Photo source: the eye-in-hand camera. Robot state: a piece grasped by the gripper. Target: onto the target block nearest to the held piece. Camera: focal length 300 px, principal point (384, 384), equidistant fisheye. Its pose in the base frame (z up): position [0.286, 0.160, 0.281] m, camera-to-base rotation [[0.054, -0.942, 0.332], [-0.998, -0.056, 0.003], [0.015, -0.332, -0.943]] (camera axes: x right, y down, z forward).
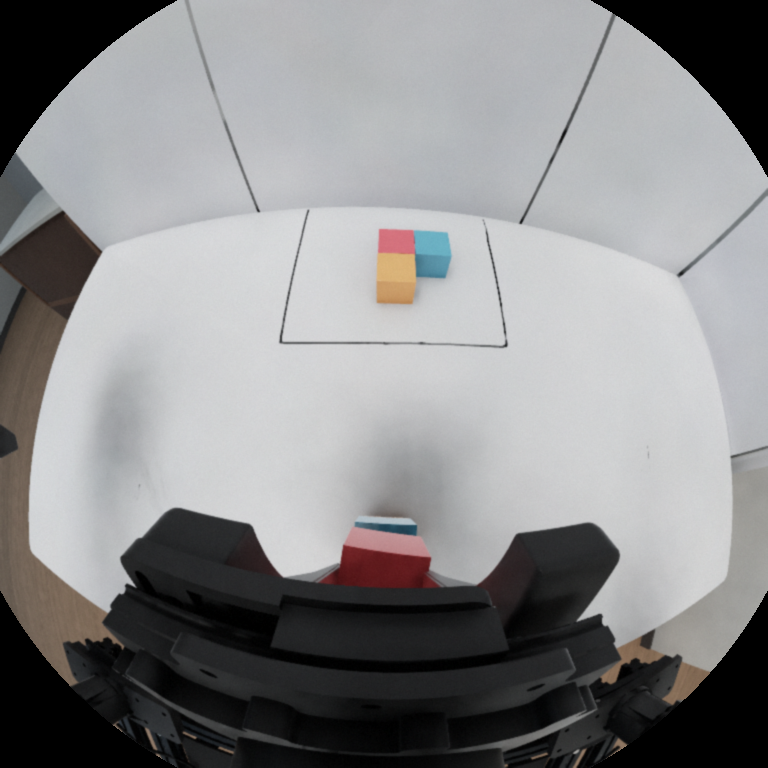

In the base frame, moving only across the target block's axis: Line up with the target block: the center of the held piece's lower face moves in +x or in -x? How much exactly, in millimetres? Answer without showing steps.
+x, 2.1 mm
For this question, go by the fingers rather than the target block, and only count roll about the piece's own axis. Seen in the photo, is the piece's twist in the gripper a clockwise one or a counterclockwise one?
It's a clockwise twist.
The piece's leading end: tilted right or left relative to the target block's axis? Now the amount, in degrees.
Right, 1 deg
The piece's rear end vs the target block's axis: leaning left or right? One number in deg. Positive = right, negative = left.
-1
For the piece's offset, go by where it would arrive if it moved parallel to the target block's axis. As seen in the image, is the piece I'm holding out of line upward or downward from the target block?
downward
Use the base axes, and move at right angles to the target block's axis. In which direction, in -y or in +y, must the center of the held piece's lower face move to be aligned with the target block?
-y
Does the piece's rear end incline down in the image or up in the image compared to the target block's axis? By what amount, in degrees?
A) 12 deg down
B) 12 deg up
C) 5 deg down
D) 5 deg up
C
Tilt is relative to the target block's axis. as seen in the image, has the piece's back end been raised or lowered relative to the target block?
it's been lowered.
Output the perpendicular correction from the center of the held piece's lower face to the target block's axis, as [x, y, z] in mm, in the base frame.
[2.1, -2.0, 0.0]
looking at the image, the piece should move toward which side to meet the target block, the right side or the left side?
the right side
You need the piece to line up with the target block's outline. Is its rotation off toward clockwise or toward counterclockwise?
It's off toward clockwise.
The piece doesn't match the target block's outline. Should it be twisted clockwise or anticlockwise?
anticlockwise
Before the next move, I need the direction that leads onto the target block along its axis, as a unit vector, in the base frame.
[0.00, 0.00, -1.00]
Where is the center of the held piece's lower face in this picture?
(381, 563)
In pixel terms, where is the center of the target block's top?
(384, 553)
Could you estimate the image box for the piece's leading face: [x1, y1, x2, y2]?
[342, 526, 421, 596]
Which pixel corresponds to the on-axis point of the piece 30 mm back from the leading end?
(380, 583)
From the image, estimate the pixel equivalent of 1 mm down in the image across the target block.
1.5
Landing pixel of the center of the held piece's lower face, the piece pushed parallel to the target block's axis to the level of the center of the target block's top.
(380, 556)
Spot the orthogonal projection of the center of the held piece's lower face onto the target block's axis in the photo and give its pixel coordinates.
(384, 560)
